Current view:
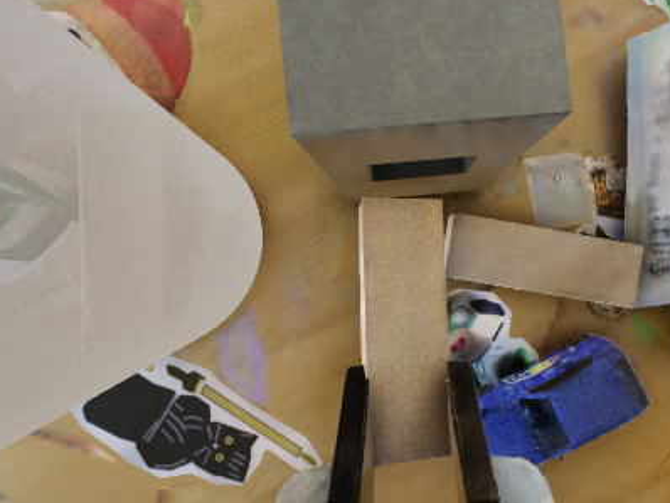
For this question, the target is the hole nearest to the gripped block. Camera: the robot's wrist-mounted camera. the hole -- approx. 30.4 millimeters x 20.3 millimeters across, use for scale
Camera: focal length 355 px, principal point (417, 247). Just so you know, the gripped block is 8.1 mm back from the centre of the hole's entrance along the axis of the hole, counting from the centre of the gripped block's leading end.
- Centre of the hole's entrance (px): (420, 169)
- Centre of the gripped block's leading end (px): (399, 203)
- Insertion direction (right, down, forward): [-0.10, -0.99, 0.03]
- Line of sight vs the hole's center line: 76 degrees
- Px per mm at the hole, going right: 3.4
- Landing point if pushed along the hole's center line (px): (396, 178)
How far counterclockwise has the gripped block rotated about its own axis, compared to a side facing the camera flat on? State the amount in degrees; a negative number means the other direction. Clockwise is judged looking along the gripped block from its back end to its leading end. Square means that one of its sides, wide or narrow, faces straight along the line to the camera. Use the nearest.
-10
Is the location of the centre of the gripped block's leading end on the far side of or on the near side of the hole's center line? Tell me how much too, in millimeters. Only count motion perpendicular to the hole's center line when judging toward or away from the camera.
7.8 mm to the far side
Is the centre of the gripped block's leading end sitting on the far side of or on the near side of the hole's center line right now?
Far side
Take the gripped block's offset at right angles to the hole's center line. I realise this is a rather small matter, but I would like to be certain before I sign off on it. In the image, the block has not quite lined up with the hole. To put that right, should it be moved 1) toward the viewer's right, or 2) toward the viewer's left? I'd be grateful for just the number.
1
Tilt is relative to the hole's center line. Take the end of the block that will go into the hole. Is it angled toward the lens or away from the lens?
Away from the lens
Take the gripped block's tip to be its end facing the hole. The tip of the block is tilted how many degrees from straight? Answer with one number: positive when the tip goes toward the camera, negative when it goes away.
-4°
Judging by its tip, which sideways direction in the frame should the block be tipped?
Left
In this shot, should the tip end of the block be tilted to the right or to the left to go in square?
It should be tilted to the left.
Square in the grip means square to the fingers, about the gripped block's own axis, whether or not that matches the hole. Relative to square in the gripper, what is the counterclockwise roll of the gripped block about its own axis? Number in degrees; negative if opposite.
-12
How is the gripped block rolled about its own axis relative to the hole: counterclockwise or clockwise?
Clockwise
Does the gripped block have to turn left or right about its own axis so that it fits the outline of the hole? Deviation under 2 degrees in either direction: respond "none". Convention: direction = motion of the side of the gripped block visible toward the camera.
Left
